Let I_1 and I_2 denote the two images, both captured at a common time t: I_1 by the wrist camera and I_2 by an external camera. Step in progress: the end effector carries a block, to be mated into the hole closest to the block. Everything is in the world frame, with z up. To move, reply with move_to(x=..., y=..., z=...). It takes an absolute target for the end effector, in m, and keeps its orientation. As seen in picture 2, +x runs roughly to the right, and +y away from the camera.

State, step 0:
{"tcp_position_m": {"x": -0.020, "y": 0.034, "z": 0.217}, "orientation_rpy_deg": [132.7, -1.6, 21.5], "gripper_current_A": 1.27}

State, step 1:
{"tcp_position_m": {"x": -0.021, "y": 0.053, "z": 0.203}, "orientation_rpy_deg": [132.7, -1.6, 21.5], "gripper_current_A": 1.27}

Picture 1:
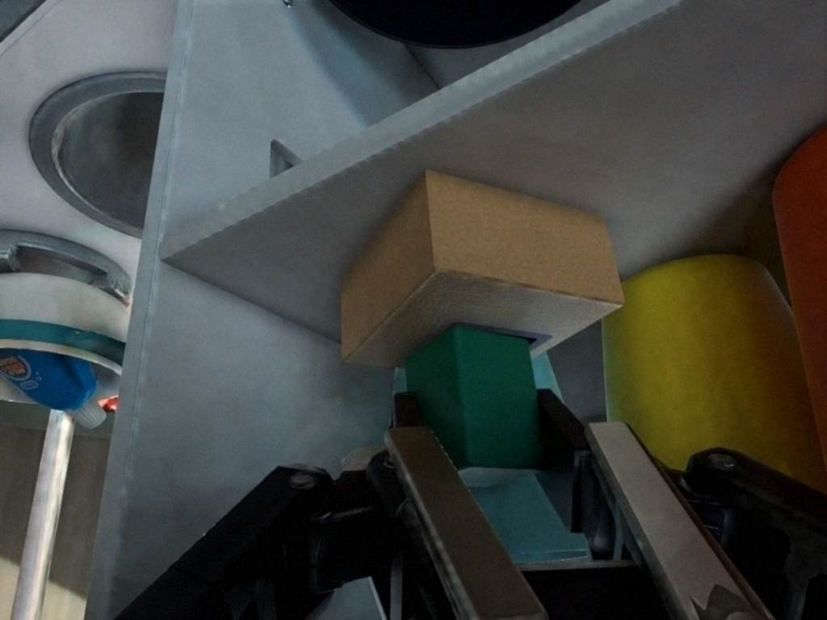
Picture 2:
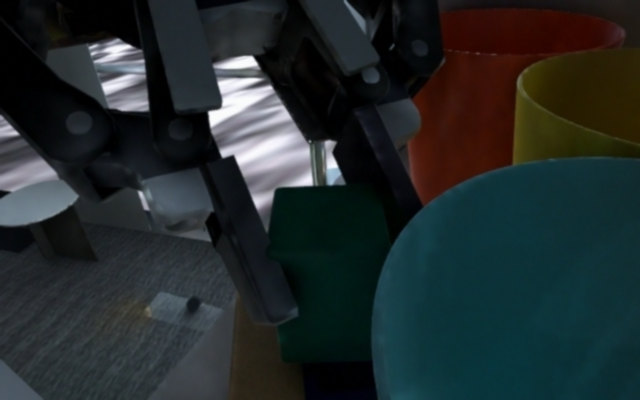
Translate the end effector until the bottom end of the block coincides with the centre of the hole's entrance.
move_to(x=-0.013, y=0.047, z=0.201)
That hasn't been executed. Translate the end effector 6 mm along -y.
move_to(x=-0.021, y=0.047, z=0.203)
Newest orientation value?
[132.7, -1.6, 21.5]
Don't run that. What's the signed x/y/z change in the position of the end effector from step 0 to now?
{"x": -0.001, "y": 0.019, "z": -0.014}
